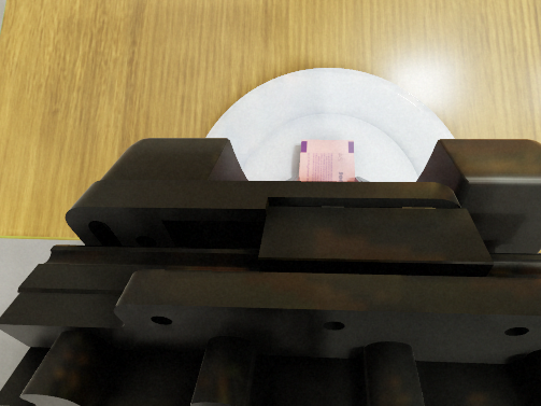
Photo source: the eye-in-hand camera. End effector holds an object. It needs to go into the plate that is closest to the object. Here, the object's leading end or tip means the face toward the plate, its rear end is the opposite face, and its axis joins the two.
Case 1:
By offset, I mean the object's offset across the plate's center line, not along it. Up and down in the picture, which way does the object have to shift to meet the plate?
Down
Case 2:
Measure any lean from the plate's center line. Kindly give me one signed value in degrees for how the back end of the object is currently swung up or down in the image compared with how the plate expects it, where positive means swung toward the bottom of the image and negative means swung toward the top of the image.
-8.3°
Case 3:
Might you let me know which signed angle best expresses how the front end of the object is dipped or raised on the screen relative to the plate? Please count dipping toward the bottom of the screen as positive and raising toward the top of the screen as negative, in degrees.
+8.3°
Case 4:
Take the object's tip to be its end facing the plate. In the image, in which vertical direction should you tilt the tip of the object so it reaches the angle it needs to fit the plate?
Up
